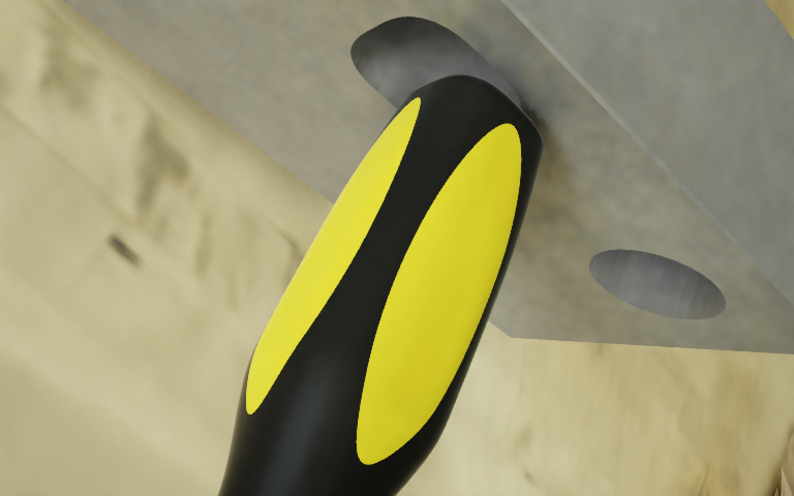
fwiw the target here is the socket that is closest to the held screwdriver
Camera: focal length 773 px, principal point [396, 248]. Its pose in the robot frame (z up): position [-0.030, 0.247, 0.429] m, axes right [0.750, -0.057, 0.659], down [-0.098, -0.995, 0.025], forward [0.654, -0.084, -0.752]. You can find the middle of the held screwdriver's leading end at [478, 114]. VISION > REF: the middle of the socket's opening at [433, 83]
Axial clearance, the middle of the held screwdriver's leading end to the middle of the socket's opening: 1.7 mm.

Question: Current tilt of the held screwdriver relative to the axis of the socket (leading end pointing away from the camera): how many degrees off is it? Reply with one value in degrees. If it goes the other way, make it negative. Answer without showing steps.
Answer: 4
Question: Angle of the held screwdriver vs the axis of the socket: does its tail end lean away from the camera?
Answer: no
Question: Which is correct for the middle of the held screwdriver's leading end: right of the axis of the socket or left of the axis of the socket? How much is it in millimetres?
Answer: 9.1 mm right
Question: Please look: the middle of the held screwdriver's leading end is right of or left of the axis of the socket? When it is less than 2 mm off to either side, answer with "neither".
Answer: right
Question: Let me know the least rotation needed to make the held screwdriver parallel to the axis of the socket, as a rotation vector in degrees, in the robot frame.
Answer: [3, -2, 2]
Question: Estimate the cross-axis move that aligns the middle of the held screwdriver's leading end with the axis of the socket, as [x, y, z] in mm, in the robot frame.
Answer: [-5.6, 4.4, -5.8]
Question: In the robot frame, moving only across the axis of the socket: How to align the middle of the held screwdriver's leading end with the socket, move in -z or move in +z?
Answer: -z
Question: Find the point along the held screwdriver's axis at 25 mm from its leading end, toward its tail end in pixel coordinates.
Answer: [420, 234]
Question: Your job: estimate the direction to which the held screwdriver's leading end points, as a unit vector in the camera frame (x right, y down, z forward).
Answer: [0.40, -0.82, 0.41]
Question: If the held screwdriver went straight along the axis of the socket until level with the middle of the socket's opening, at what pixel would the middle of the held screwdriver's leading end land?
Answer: [482, 106]
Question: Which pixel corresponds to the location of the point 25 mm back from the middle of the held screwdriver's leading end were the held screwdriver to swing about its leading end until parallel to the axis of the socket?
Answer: [417, 237]
